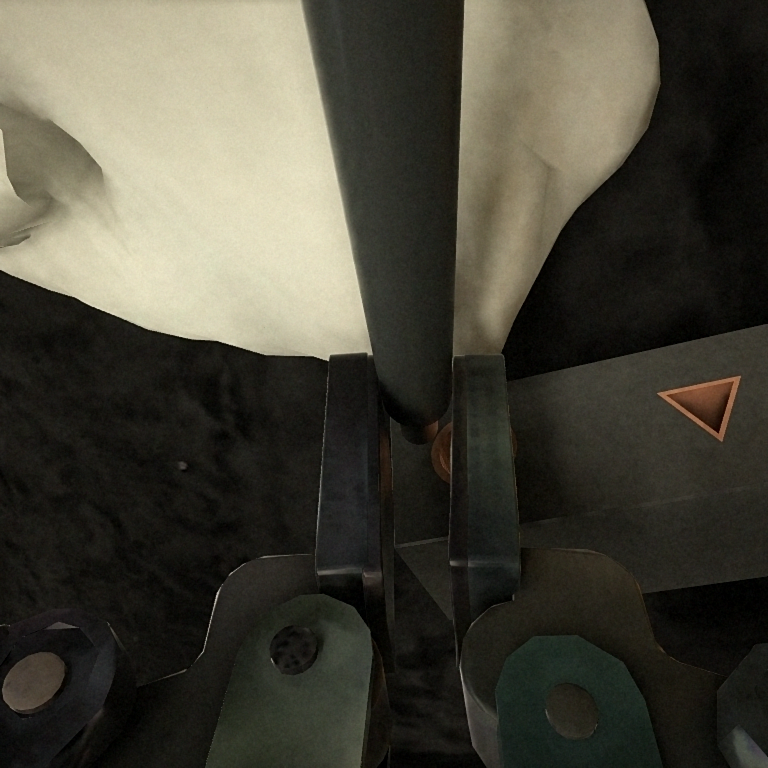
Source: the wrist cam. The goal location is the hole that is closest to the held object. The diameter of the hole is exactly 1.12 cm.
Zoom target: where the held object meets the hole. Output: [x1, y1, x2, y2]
[250, 190, 600, 540]
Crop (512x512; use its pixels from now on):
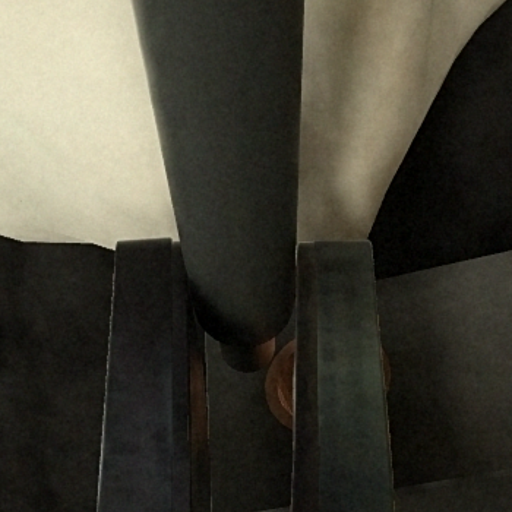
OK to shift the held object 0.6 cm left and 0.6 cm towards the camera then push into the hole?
Not yet. That move goes the wrong way. Swing the held object's back end 9.0° left and 17.6° away from the camera, pivoting on its leading end. Move the held object 0.6 cm right and 0.6 cm towards the camera. Then slide it straight in.
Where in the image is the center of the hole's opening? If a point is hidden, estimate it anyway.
(326, 379)
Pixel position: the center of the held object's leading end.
(247, 347)
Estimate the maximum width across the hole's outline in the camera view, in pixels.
103 px
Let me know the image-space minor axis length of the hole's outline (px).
85 px
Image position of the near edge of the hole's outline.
(346, 419)
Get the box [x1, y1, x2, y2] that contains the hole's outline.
[277, 336, 377, 424]
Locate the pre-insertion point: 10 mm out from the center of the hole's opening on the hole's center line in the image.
(304, 328)
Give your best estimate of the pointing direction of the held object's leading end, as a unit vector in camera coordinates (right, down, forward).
[0.08, 0.42, 0.90]
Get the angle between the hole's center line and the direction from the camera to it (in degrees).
33.9°
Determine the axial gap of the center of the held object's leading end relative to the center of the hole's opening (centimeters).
0.4 cm
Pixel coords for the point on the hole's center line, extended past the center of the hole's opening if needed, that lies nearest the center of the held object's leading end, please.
(318, 360)
